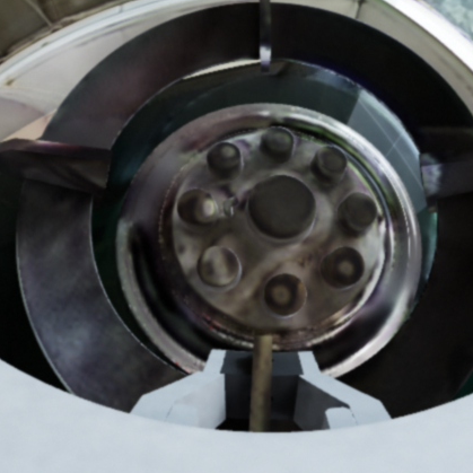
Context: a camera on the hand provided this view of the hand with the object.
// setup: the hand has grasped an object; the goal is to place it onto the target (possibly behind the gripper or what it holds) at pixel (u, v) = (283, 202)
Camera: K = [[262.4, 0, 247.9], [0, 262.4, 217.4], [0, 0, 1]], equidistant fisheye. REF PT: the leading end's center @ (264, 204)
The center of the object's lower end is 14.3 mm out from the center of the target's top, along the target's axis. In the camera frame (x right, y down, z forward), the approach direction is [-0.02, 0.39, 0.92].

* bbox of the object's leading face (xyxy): [82, 59, 445, 420]
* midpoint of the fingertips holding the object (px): (261, 366)
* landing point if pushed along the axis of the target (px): (262, 215)

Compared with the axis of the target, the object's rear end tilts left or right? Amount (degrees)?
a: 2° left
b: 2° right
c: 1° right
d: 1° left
a

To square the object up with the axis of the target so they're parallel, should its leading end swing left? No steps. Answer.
yes

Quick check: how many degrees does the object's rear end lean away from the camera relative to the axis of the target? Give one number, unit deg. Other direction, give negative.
-8

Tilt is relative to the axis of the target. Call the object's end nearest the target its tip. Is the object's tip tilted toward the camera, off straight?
No.

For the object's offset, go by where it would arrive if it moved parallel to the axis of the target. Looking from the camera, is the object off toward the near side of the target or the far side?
Near side
